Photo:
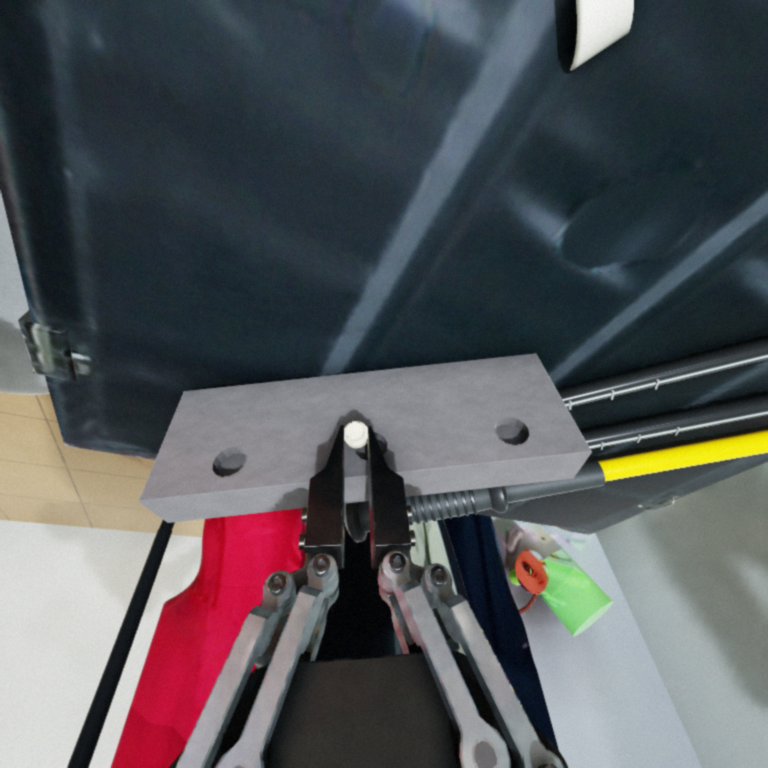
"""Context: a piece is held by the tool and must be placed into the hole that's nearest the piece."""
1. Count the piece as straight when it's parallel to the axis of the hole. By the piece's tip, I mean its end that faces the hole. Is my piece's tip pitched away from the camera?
Yes.

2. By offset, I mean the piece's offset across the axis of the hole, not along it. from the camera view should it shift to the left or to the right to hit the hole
to the right

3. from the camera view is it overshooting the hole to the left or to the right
to the left

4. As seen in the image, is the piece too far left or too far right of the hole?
Too far left

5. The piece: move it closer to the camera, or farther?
Closer
